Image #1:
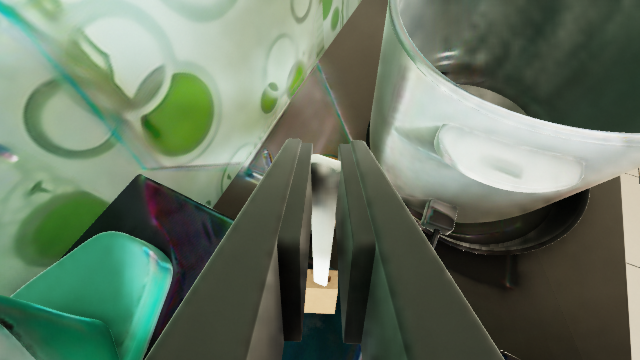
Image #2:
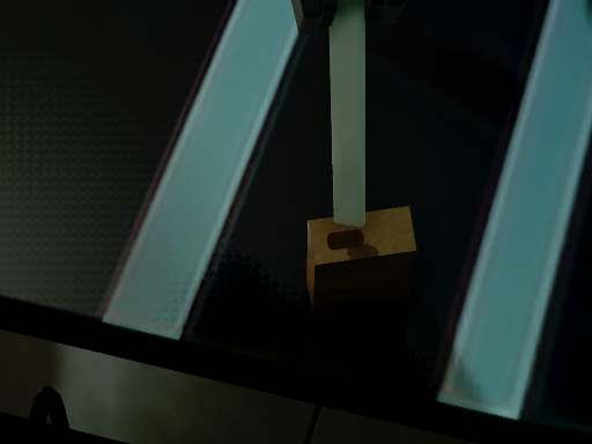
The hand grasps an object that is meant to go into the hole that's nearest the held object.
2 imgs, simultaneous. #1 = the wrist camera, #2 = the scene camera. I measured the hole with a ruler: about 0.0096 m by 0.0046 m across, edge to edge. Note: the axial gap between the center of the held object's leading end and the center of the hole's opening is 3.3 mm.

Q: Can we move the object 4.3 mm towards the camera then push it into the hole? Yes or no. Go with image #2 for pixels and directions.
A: No. Swing the object's back end 3° right and 15° towards the camera, pivoting on its leading end. Roll it 20° counterclockwise, as seen from its back end. Then make that move, and push it straight in.
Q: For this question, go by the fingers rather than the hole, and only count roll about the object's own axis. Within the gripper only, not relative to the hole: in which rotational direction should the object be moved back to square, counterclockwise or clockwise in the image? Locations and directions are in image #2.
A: Counterclockwise
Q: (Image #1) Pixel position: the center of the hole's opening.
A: (323, 278)
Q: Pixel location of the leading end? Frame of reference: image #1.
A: (320, 281)
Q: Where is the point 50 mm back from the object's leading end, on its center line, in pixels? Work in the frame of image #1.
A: (321, 250)
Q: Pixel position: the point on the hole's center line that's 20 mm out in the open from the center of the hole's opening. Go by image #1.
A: (324, 258)
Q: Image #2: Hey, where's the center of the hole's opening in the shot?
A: (345, 239)
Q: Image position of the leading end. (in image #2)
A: (349, 220)
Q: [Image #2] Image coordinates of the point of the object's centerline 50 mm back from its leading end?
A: (348, 110)
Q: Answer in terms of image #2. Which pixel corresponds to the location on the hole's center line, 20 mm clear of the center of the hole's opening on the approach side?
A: (347, 218)
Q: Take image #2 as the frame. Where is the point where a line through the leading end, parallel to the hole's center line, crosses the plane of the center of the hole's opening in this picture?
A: (349, 223)
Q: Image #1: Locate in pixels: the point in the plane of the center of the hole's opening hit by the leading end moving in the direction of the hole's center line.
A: (320, 284)
